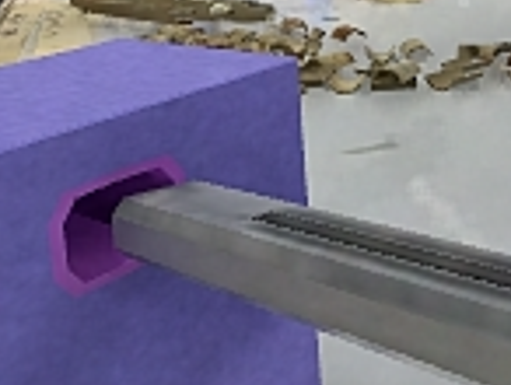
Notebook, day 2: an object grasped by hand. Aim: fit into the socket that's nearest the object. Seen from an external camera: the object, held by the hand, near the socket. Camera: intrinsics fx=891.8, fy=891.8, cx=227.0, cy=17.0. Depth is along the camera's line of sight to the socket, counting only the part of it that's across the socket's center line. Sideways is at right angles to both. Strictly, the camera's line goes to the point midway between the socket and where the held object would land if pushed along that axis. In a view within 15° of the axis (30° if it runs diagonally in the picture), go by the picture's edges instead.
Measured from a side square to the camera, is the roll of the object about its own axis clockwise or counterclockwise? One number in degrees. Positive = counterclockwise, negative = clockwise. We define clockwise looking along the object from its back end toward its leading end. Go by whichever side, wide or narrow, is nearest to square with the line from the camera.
26
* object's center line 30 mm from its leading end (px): (452, 305)
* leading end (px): (162, 217)
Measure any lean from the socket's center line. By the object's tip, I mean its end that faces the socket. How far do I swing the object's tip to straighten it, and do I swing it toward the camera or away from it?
6°, toward the camera
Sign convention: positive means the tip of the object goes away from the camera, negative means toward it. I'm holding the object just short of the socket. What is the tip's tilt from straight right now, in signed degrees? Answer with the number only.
6
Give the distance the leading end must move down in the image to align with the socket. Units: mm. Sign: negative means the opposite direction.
1.4
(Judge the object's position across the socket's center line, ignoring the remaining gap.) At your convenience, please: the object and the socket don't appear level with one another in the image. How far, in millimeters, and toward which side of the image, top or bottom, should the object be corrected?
Toward the bottom, 1.4 mm
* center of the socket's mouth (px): (123, 222)
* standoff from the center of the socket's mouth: 5.5 mm
